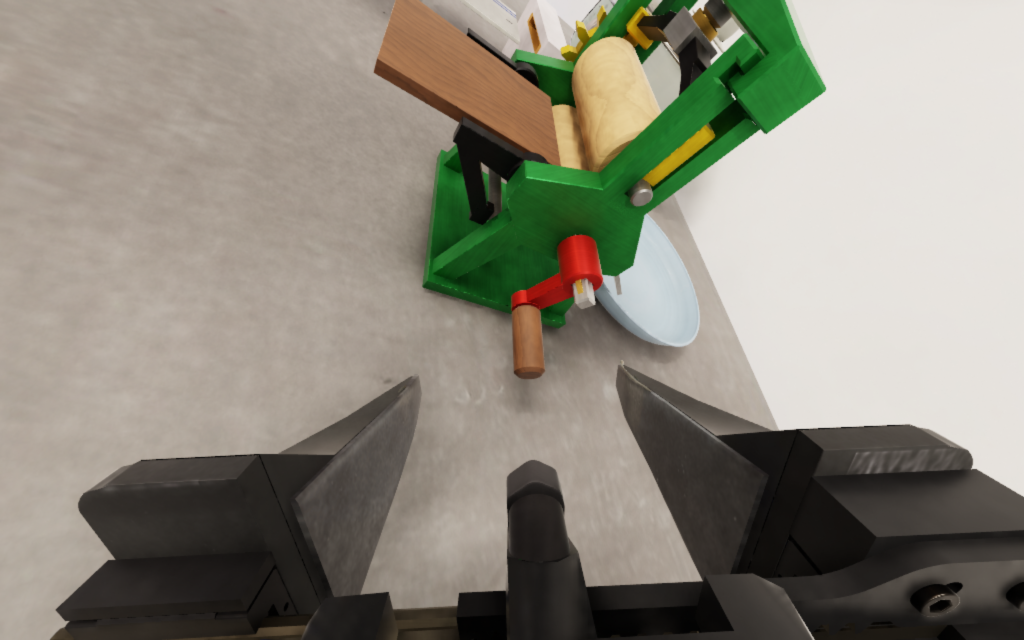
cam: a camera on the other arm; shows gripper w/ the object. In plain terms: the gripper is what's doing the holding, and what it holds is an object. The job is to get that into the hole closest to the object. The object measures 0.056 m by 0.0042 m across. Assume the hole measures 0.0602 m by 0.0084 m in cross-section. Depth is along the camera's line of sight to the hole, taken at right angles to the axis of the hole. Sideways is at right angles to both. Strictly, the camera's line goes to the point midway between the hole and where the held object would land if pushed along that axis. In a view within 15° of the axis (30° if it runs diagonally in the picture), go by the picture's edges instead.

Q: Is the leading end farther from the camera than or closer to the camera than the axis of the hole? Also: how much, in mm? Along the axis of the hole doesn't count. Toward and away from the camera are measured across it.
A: Unclear from this view: probably between 8.0 mm closer and 5.0 mm farther. I'd look again from closer, or from another side.
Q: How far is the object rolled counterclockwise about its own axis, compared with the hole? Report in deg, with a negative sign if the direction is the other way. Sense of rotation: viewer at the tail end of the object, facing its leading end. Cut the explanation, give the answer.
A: -2.0
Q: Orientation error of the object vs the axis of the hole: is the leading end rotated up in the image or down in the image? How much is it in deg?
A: 1.0 degrees up
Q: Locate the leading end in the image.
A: (517, 28)
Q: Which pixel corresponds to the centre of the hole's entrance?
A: (533, 33)
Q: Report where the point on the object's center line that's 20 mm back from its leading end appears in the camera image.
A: (501, 16)
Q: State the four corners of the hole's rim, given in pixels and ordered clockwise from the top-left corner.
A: (532, 15), (539, 44), (535, 51), (528, 23)
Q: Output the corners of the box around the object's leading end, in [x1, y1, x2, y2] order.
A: [514, 13, 520, 44]
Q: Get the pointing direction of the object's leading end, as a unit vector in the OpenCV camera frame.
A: [0.83, 0.16, 0.54]
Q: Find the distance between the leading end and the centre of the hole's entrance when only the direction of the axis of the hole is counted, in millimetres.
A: 17.8
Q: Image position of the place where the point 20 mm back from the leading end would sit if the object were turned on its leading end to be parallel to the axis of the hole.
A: (502, 16)
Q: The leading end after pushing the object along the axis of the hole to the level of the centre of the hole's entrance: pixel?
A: (530, 39)
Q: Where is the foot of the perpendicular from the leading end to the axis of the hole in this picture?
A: (520, 22)
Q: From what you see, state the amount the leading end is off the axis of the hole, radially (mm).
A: 6.9
